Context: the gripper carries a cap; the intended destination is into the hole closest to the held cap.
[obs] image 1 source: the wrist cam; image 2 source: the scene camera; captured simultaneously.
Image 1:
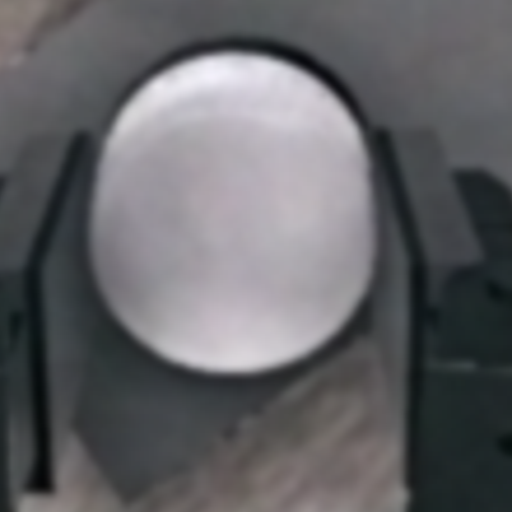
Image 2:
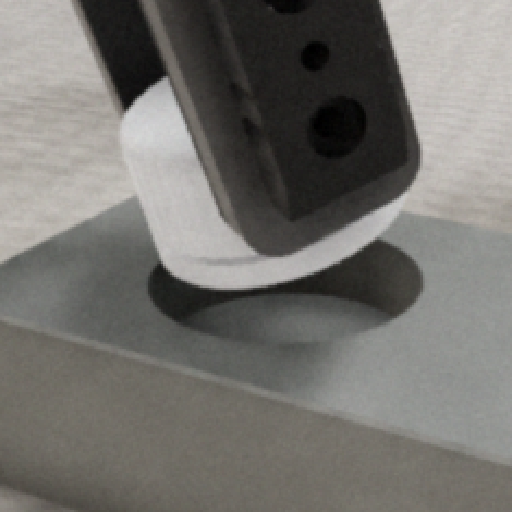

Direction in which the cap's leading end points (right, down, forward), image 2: [0.20, 0.87, 0.45]
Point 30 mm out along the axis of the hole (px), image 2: (288, 51)
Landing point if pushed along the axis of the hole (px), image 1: (236, 178)

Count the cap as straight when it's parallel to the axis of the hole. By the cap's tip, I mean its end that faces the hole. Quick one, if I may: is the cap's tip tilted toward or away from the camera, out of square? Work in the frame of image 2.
Away

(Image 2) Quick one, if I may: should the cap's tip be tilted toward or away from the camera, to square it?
Toward
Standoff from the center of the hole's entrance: 9 mm
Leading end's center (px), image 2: (284, 214)
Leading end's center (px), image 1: (235, 183)
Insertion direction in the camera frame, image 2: [-0.05, 0.95, 0.31]
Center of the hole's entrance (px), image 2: (287, 277)

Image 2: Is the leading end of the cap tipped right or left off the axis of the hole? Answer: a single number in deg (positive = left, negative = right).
-16
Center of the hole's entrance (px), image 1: (238, 175)
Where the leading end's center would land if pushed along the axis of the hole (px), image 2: (284, 277)
